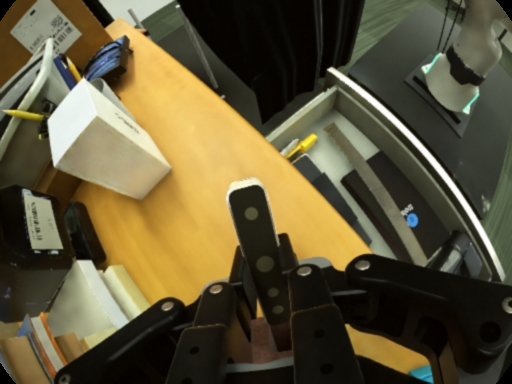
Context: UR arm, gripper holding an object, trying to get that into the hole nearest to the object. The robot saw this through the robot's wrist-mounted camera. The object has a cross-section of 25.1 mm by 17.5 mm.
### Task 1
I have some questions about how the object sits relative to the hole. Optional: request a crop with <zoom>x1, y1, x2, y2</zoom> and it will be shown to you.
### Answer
<zoom>90, 90, 380, 380</zoom>
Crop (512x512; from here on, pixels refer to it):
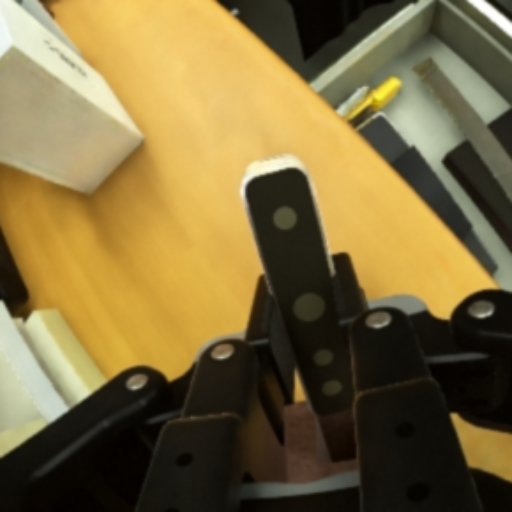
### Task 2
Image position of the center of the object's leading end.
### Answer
x=332, y=390
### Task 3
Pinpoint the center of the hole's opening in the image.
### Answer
x=341, y=432
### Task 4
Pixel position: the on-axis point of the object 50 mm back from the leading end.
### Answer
x=298, y=266
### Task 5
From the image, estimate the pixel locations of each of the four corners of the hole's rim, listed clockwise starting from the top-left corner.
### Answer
x=315, y=411, x=363, y=402, x=372, y=455, x=316, y=465
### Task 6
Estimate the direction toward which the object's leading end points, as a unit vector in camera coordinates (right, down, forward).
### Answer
[0.24, 0.95, 0.19]
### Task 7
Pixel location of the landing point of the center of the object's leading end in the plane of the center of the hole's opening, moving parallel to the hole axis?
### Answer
x=339, y=416
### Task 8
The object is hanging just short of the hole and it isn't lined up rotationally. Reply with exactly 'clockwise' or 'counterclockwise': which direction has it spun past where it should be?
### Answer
counterclockwise
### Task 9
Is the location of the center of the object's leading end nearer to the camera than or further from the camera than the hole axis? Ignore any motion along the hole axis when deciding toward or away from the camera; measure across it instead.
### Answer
Further
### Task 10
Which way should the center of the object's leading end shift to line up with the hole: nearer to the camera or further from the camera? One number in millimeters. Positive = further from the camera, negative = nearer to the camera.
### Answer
-8
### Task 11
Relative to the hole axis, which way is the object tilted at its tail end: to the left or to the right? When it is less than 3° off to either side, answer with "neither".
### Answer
neither
